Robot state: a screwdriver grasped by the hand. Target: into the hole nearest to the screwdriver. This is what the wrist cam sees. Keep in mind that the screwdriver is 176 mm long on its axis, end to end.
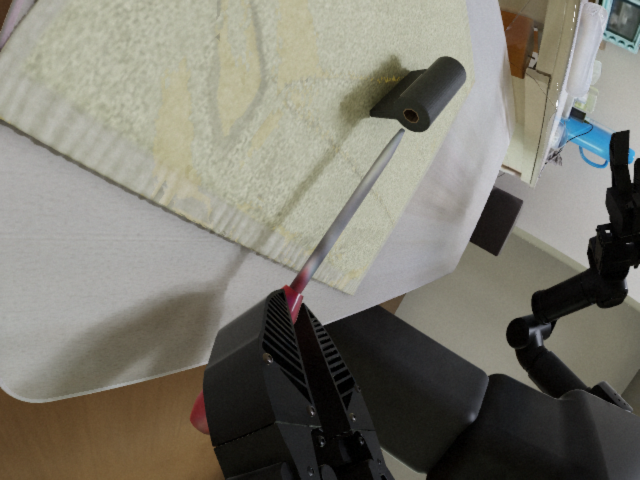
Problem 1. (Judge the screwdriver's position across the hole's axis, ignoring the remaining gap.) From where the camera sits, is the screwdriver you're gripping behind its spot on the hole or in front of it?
Behind
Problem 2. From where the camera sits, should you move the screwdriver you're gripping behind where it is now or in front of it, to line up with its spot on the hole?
In front
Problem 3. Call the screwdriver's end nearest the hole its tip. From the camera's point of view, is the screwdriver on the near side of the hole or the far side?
The far side.
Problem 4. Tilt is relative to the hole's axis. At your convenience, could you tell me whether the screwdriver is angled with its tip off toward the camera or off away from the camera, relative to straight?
Toward
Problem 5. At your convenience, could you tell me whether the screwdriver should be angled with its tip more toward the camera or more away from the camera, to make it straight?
Away
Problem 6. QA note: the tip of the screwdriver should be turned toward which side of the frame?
Right
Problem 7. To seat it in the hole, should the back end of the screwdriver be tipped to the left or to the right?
left
